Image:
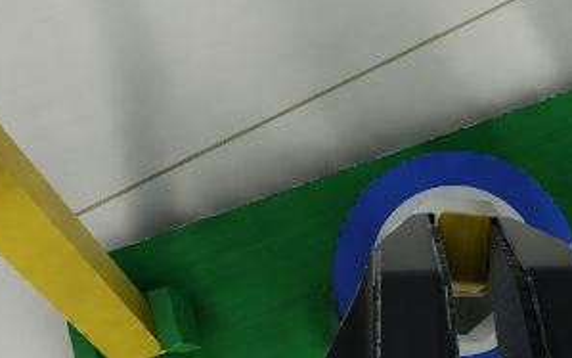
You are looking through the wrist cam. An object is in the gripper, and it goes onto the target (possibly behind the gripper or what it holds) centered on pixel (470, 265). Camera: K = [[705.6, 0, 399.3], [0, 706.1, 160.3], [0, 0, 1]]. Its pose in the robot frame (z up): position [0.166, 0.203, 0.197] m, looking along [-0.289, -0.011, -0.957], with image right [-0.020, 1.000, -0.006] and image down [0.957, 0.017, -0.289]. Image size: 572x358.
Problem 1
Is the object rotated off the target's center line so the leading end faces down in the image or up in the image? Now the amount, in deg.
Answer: 0°
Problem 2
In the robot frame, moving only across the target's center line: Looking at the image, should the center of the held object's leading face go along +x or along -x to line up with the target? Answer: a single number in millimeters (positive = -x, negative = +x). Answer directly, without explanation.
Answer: 3.3
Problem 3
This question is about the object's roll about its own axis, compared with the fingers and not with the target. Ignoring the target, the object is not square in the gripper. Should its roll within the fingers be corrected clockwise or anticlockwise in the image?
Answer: Anticlockwise
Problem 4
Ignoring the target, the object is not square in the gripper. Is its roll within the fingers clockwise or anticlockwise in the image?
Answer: Clockwise
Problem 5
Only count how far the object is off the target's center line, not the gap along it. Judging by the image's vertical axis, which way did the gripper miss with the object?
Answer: Down
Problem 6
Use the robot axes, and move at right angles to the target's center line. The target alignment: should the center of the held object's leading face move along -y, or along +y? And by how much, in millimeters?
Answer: 4.6 mm +y
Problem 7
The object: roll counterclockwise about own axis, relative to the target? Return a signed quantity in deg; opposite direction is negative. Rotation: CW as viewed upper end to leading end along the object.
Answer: -6
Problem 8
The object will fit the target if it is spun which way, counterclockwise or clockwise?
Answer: counterclockwise
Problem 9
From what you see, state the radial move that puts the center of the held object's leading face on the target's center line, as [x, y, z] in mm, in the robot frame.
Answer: [-3.3, 4.6, 0.0]
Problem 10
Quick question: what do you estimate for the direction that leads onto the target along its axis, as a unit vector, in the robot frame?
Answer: [0.00, 0.00, -1.00]
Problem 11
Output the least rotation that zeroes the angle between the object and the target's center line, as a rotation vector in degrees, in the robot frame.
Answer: [0, 0, 0]
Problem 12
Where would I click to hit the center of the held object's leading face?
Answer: (459, 256)
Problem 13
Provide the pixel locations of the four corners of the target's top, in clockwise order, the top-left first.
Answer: (450, 238), (489, 238), (491, 293), (450, 293)
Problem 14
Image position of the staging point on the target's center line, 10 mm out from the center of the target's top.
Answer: (475, 257)
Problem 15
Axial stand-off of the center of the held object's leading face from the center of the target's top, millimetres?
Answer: Can't tell exactly from nearly end-on: roughly 21 to 37 mm. A look from the side would settle it.
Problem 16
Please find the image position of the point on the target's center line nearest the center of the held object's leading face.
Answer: (488, 236)
